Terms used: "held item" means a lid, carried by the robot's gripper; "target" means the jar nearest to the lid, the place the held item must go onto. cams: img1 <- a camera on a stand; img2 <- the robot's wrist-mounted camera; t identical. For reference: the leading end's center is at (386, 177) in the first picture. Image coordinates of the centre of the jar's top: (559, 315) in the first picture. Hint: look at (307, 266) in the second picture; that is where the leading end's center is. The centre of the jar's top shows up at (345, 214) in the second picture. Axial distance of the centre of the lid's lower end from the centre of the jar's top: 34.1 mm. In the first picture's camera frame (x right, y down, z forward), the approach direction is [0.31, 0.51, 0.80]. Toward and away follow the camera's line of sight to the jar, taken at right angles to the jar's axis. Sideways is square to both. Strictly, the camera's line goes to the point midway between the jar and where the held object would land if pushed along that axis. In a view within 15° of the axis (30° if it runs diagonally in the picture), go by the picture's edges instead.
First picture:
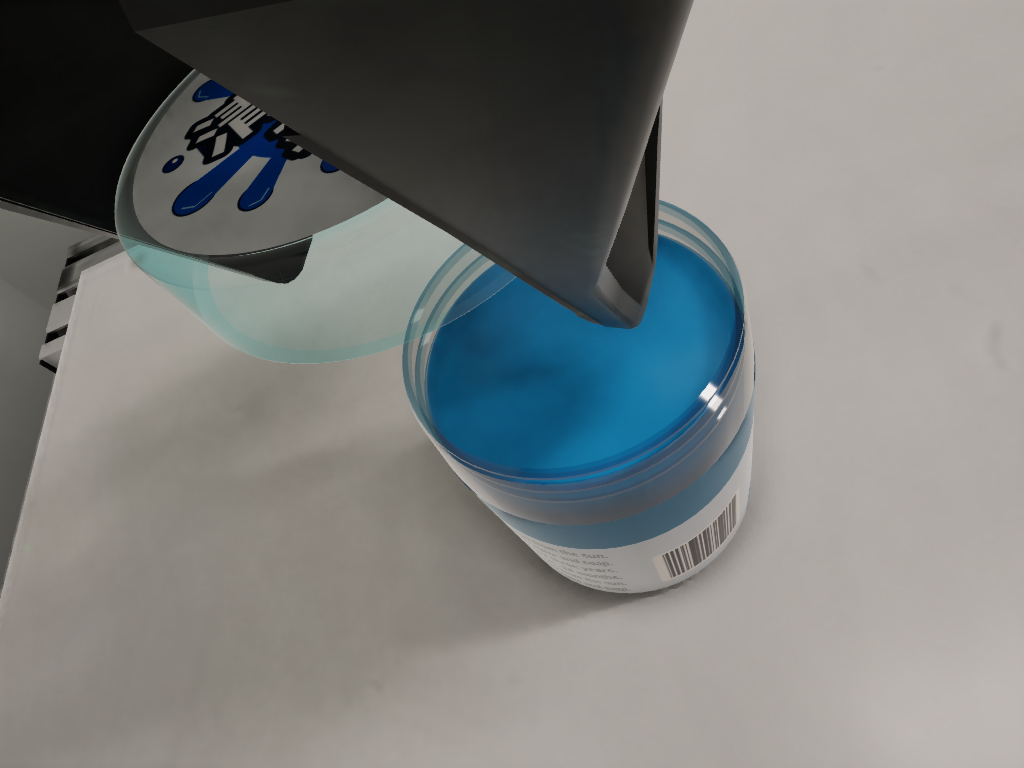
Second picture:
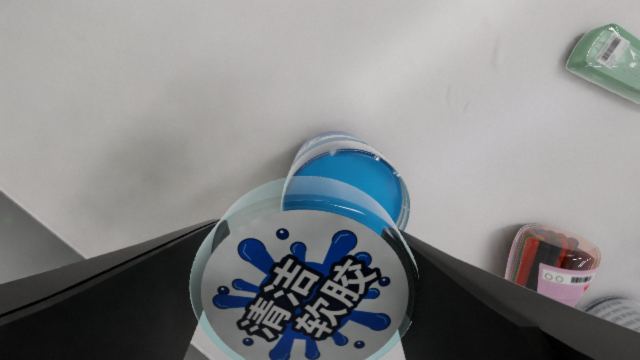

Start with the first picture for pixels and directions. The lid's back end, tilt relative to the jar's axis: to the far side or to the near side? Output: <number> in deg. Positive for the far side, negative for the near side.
+1

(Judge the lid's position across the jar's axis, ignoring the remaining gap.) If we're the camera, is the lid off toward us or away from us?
away from us

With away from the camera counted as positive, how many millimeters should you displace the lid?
-10 mm
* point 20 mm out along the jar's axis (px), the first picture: (526, 237)
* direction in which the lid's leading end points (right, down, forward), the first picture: [0.32, 0.51, 0.80]
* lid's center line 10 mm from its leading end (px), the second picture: (306, 287)
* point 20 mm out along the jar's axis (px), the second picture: (352, 236)
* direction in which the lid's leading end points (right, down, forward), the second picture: [-0.01, -0.31, 0.95]
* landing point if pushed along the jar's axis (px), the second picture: (309, 219)
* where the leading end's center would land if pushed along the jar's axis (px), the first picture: (470, 316)
